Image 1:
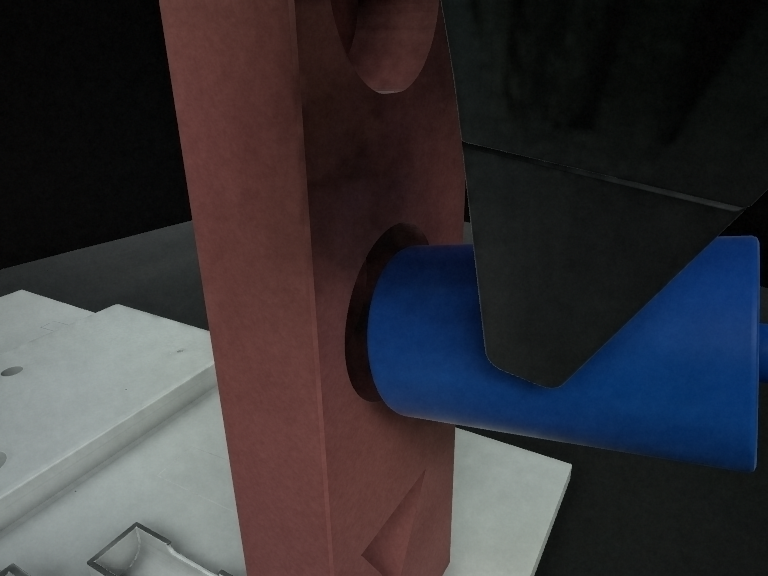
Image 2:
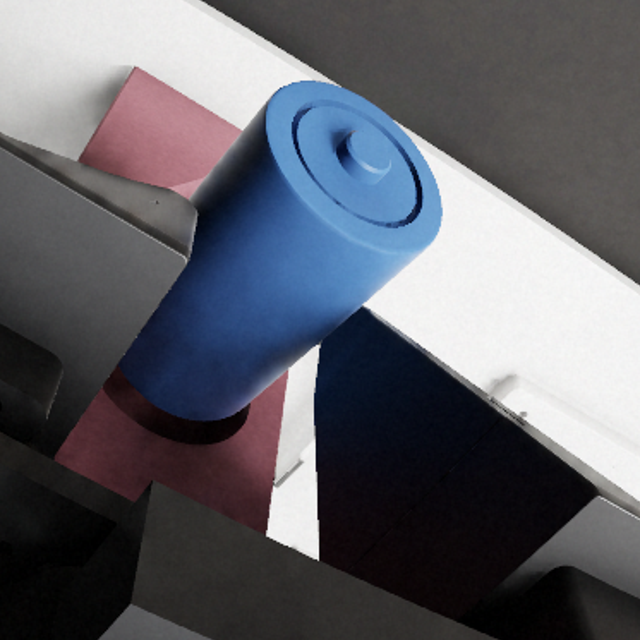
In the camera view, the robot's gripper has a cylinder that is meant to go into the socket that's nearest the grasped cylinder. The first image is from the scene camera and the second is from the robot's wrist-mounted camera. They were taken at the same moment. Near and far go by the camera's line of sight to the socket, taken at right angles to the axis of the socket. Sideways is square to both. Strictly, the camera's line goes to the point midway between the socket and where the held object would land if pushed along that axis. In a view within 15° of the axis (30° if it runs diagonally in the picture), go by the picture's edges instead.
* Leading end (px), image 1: (412, 330)
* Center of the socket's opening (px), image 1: (394, 313)
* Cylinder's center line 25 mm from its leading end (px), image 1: (534, 338)
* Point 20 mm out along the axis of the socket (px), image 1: (489, 335)
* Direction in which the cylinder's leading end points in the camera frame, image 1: [-0.84, -0.02, 0.55]
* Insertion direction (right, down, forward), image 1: [-0.86, -0.18, 0.47]
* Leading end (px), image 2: (184, 344)
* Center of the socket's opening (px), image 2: (170, 365)
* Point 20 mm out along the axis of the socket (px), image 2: (223, 299)
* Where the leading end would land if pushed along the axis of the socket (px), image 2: (174, 356)
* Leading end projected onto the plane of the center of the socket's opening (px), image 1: (394, 325)

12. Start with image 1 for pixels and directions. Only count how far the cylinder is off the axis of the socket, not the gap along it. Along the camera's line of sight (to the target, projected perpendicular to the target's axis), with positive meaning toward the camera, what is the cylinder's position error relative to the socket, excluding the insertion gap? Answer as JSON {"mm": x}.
{"mm": -1.2}

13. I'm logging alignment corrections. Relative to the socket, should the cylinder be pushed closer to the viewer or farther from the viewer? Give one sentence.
It should be pushed closer to the viewer.

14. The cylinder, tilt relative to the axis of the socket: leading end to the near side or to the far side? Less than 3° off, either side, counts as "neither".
Far side

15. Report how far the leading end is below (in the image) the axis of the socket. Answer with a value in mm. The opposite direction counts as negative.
2.5

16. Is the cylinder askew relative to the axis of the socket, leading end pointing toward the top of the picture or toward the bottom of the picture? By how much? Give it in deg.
Down, 9°

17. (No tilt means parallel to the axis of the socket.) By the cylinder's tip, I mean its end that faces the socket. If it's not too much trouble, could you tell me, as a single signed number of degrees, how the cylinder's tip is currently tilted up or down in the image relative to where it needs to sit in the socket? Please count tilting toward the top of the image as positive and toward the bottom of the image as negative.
-9°
